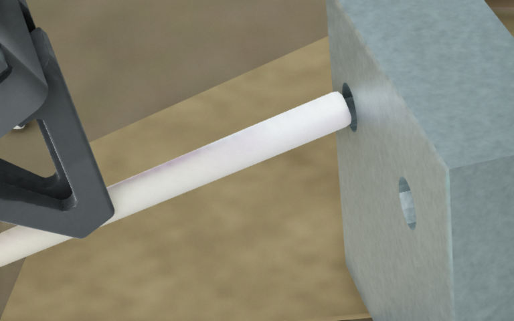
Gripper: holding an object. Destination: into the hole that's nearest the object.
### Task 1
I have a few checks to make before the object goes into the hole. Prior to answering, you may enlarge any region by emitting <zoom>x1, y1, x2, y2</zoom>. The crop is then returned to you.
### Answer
<zoom>240, 0, 430, 190</zoom>
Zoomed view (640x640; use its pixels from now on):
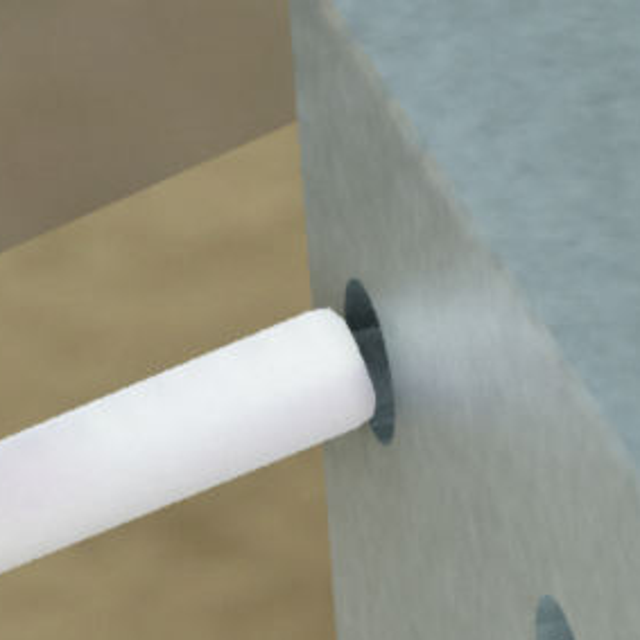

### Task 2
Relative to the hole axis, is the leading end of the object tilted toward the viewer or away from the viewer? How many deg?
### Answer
Toward, 7 deg

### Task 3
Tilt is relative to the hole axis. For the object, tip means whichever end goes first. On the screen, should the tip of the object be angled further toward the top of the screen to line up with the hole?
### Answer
No

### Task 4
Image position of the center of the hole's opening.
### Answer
(369,361)

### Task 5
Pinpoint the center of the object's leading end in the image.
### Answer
(358,358)

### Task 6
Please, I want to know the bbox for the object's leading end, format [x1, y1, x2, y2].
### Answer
[335, 304, 382, 413]

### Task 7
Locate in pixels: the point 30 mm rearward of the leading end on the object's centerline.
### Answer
(65,480)

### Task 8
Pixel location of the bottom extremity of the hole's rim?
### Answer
(387,446)

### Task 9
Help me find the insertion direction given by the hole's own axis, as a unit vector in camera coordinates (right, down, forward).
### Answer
[0.97, -0.20, 0.17]

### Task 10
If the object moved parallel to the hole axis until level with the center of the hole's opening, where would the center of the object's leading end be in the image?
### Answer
(372,356)

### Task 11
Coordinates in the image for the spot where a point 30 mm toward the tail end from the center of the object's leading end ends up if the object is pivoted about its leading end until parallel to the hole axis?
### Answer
(51,421)
